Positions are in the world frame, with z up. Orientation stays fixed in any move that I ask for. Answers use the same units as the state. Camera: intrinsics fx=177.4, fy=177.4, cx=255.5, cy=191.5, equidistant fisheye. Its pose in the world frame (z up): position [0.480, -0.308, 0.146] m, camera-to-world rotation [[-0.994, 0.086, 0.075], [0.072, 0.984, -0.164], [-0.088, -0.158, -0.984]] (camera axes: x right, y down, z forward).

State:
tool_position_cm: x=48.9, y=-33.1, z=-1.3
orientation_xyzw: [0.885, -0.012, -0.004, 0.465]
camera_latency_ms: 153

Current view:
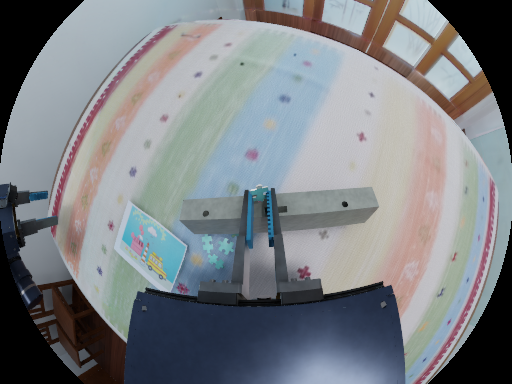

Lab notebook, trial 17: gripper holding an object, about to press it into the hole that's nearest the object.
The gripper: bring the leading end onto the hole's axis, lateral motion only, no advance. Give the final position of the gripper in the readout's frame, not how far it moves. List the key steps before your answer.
Now at x=48.9, y=-33.1, z=-1.3
Move by x=-1.4, y=0.8, z=0.4
x: 48.9 - 1.4 = 47.5
y: -33.1 + 0.8 = -32.3
z: -1.3 + 0.4 = -0.9
So: x=47.5, y=-32.3, z=-0.9
